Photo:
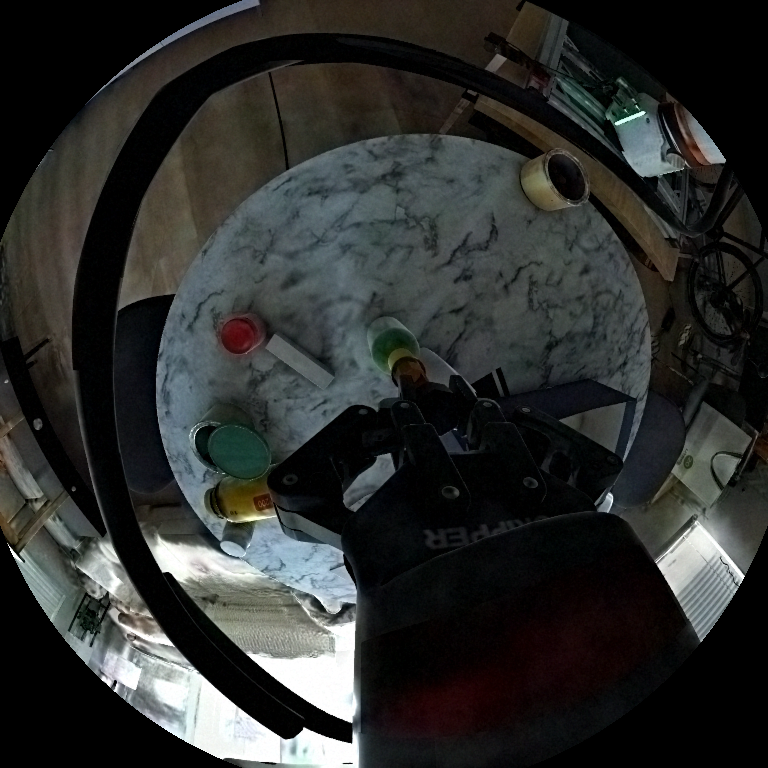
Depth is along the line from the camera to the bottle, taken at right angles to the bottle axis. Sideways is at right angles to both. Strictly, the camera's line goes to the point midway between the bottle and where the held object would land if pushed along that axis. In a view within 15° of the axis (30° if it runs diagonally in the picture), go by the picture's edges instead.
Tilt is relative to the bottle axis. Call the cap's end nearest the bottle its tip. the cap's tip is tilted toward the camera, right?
no

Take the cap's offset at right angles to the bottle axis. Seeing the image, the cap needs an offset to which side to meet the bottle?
The left

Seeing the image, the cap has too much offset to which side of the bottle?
The right

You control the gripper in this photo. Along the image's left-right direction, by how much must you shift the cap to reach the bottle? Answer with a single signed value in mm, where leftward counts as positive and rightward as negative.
+3 mm
